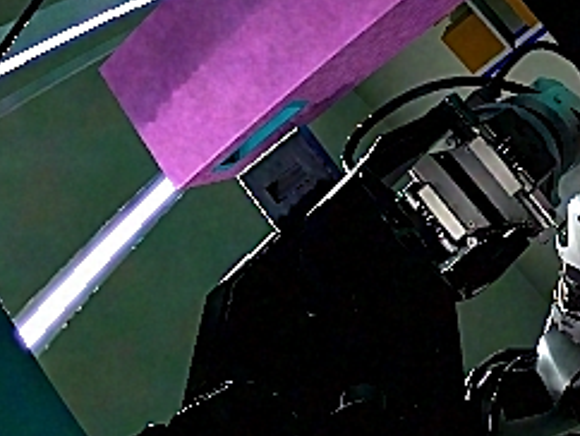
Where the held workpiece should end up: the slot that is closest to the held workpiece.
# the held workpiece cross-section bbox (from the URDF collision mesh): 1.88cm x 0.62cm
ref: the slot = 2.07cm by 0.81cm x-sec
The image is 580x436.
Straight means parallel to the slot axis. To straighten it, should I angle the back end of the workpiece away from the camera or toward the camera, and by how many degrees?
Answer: Toward the camera, 7 degrees
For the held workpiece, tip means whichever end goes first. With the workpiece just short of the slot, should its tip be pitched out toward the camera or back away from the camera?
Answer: Back away from the camera
